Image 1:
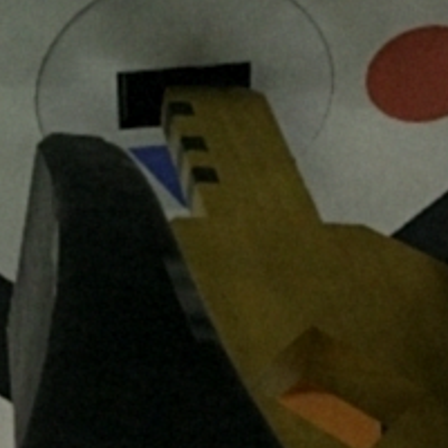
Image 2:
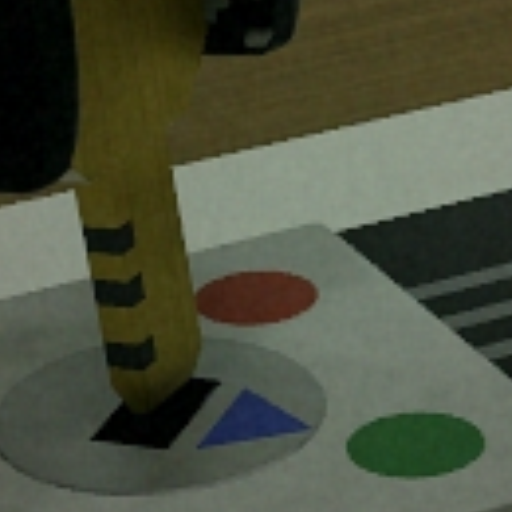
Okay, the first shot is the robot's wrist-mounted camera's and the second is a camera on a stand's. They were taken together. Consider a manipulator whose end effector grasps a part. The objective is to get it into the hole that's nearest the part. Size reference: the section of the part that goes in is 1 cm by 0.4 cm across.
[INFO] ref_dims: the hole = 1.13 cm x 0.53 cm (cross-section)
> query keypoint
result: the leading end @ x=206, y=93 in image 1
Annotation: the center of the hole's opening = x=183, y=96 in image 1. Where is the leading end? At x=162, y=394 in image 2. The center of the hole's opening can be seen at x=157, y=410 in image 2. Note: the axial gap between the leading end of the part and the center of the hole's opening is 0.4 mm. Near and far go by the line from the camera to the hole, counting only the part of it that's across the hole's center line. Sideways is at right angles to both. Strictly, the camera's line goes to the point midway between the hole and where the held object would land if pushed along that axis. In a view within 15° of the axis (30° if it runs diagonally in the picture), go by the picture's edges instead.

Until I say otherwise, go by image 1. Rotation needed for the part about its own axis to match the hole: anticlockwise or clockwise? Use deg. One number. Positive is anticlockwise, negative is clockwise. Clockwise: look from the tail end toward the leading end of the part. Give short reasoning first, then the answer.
Across its leading end, its midline runs from x=161, y=91 to x=251, y=95
Matched to the hole, that would run from x=161, y=97 to x=252, y=90
So it's rolled about 8° clockwise
Final answer: 8
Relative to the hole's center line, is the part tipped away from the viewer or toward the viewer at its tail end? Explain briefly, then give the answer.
If it were straight, the part would be seen about 38° from end-on
It's seen about 33° from end-on
Its tail end leans 38 - 33 = 5° toward the viewer, so its leading end points away from the viewer
Final answer: Toward
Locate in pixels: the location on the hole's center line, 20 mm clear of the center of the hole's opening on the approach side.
x=227, y=232
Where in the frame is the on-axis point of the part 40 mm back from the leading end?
x=316, y=374
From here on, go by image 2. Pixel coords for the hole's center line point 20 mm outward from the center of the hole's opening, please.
x=139, y=203
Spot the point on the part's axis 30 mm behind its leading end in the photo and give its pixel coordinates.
x=106, y=80
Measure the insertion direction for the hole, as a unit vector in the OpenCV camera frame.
[0.06, 0.91, 0.41]
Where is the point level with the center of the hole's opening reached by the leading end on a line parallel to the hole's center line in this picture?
x=163, y=398
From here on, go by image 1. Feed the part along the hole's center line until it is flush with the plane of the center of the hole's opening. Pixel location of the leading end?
x=205, y=91
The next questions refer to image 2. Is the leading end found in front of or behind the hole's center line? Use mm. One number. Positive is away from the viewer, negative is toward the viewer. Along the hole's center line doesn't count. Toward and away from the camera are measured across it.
2.2
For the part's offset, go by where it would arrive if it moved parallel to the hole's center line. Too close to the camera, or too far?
Too far.
